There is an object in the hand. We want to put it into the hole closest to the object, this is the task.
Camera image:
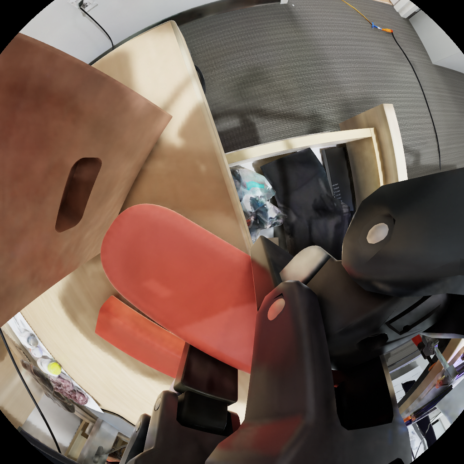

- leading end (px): [115, 228]
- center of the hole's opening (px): [76, 196]
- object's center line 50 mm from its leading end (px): [227, 304]
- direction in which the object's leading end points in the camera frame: [-0.82, -0.56, -0.13]
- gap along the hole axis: 24.0 mm
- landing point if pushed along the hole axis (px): [75, 194]

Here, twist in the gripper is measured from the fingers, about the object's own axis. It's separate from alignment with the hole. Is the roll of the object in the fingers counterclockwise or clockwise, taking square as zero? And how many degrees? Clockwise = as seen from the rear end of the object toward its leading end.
clockwise, 25°

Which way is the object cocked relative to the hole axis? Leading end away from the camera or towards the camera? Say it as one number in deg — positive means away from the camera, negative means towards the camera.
0

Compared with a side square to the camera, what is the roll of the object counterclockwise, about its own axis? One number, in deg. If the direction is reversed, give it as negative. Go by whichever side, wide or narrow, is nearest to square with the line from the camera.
8

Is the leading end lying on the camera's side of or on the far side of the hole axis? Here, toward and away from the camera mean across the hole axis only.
camera's side

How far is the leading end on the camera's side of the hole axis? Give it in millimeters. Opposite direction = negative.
1.6

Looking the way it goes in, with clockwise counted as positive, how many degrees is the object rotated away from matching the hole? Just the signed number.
+26

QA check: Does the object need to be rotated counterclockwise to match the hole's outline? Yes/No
Yes
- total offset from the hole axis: 1.6 mm
